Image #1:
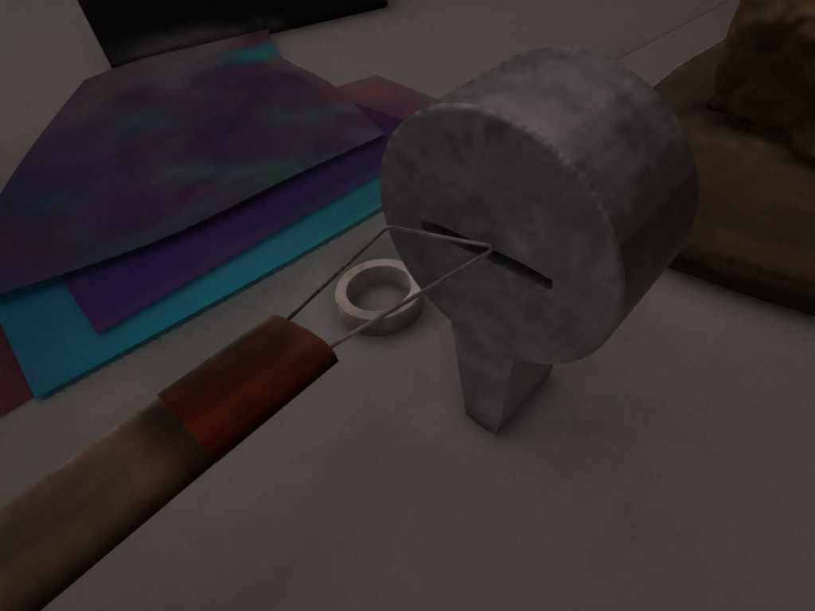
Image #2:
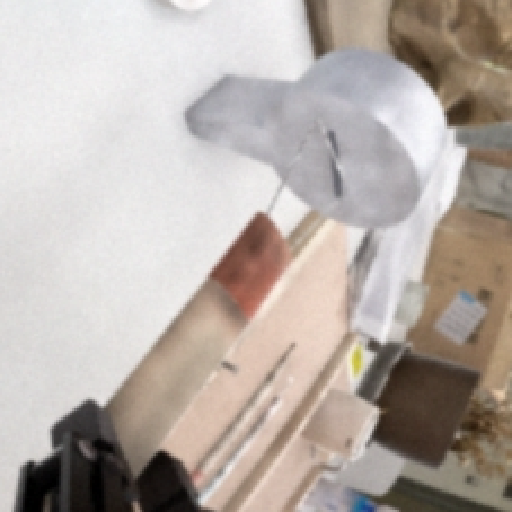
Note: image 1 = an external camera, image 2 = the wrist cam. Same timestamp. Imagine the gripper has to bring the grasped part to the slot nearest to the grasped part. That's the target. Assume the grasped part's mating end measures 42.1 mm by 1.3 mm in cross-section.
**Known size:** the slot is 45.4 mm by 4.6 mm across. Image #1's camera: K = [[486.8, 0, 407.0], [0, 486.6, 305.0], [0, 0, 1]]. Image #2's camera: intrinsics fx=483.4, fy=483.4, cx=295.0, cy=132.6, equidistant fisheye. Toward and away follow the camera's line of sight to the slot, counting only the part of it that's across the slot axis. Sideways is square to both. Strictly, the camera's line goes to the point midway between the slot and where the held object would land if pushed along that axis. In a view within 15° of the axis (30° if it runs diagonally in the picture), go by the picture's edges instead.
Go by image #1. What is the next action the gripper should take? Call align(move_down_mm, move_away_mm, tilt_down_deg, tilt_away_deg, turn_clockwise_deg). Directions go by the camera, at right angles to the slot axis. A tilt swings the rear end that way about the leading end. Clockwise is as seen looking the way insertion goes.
align(11.1, -5.8, 0, 1, 14)

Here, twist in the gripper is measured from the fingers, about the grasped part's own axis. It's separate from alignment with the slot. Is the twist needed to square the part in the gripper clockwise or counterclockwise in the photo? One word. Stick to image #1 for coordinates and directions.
counterclockwise

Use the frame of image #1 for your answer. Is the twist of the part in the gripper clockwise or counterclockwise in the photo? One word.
clockwise
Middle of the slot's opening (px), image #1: (481, 250)
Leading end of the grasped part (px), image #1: (438, 234)
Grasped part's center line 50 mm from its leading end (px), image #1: (302, 340)
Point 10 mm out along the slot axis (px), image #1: (458, 269)
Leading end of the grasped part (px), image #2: (334, 155)
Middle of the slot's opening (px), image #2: (335, 168)
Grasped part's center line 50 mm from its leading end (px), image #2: (274, 238)
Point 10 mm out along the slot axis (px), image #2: (325, 182)
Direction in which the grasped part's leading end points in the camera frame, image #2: [0.50, -0.61, 0.62]
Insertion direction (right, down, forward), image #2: [0.51, -0.60, 0.62]
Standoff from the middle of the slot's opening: 4 mm
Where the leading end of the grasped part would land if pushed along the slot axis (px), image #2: (338, 149)
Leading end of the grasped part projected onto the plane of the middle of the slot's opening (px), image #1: (447, 228)
